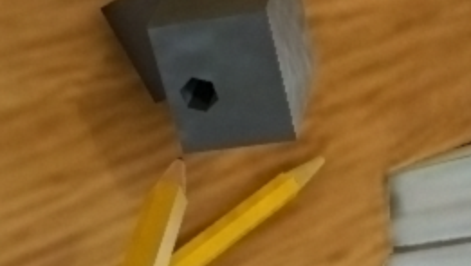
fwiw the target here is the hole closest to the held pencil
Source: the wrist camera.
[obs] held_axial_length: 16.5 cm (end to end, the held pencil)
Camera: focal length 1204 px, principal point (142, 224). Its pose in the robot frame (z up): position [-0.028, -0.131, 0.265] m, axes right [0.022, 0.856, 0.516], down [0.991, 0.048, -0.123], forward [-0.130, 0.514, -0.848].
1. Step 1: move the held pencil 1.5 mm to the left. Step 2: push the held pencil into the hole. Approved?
Not yet. Swing the held pencil's rear end 3 deg away from the viewer, pivoting on its leading end. Then make that move, and push it straight in.
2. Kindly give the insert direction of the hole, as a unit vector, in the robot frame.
[-0.65, 0.58, -0.48]
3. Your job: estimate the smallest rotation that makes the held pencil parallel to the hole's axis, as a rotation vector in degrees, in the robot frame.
[2, 2, 0]
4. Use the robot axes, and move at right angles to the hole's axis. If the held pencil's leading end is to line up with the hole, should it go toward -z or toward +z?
-z
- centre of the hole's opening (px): (199, 94)
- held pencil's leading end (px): (180, 159)
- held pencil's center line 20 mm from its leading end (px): (162, 213)
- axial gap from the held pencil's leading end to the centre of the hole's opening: 25.9 mm
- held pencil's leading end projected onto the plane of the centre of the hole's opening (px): (205, 96)
